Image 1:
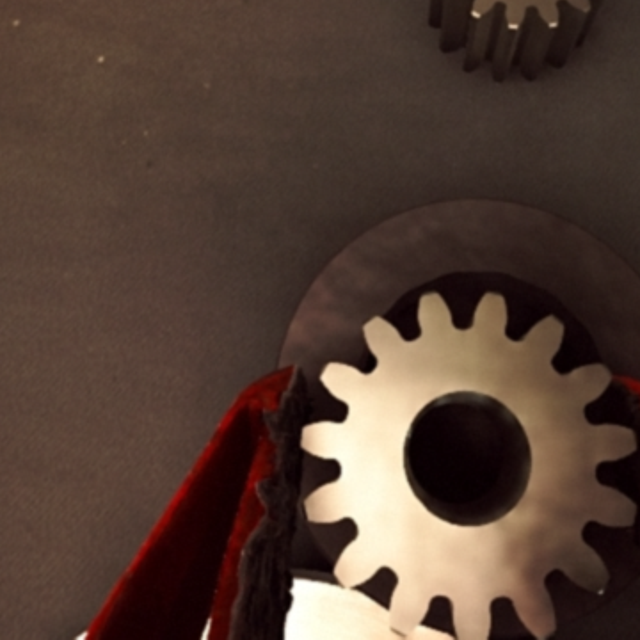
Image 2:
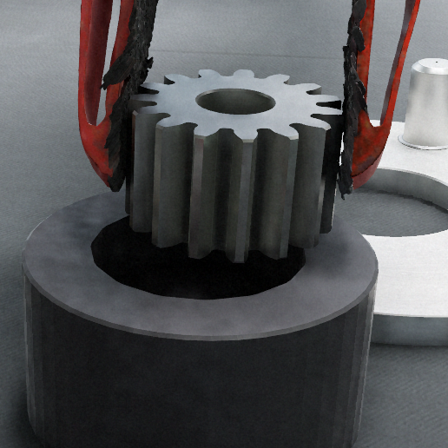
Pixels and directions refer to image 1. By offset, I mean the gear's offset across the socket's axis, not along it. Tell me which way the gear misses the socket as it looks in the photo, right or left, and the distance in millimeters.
Left, 5.0 millimeters
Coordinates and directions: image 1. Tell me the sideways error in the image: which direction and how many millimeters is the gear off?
Left, 5.0 mm
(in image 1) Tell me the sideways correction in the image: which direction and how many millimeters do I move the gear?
Right, 5.0 mm
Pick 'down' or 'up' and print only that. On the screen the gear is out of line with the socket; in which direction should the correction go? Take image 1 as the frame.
up
